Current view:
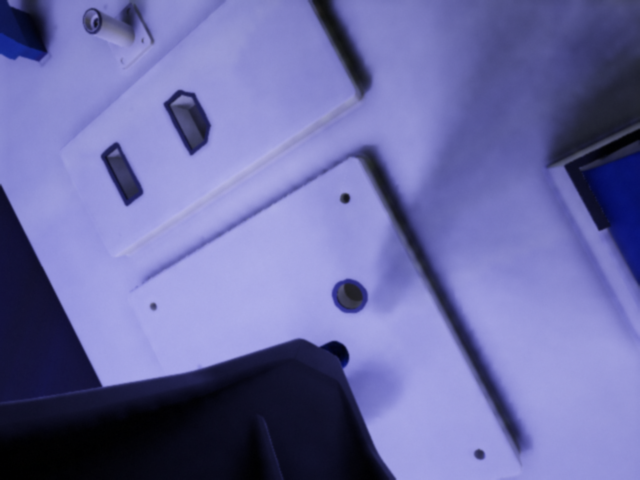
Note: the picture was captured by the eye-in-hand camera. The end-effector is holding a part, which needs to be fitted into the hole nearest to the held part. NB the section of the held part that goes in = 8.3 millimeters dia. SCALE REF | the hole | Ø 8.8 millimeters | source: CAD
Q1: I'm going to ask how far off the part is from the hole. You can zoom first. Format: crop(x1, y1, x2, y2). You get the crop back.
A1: crop(280, 260, 430, 410)
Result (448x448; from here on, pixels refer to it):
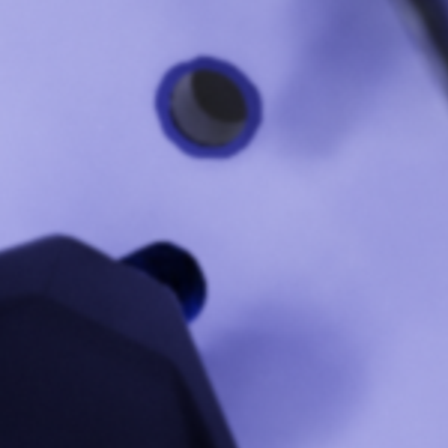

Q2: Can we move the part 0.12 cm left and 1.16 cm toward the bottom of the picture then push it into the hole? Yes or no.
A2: No. That move goes the wrong way. Tilt the part's tail end 9° right and 8° toward the bottom of the picture, pivoting on its leading end. Shift the part 0.12 cm left and 1.16 cm toward the top of the picture. Then guide it straight in.
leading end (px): (168, 283)
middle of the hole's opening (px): (207, 108)
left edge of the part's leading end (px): (129, 275)
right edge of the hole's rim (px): (247, 112)
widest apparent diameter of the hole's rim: 81 px
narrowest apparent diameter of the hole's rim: 74 px
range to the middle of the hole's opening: 12.7 cm
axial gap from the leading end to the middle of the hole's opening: 1.89 cm
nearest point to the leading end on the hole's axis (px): (157, 165)
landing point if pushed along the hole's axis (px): (216, 210)
